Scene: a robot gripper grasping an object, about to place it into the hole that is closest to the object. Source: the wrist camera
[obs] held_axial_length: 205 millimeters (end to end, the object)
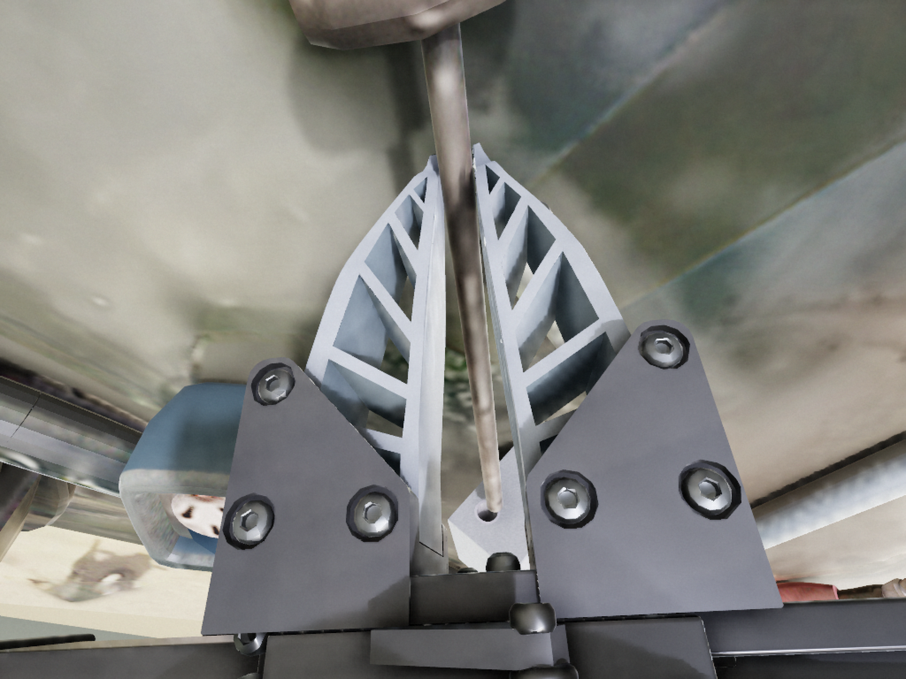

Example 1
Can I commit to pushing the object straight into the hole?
No. Shift the object 3.9 mm left and 1.6 mm away from the camera. Then guide it straight in.
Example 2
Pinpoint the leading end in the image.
[495, 505]
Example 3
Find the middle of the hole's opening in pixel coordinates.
[487, 511]
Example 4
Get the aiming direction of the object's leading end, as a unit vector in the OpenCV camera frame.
[0.13, 0.71, 0.69]
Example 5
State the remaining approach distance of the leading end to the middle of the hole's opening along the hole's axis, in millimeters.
8.5 mm
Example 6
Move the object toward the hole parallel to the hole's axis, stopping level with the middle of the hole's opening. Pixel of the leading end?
[496, 514]
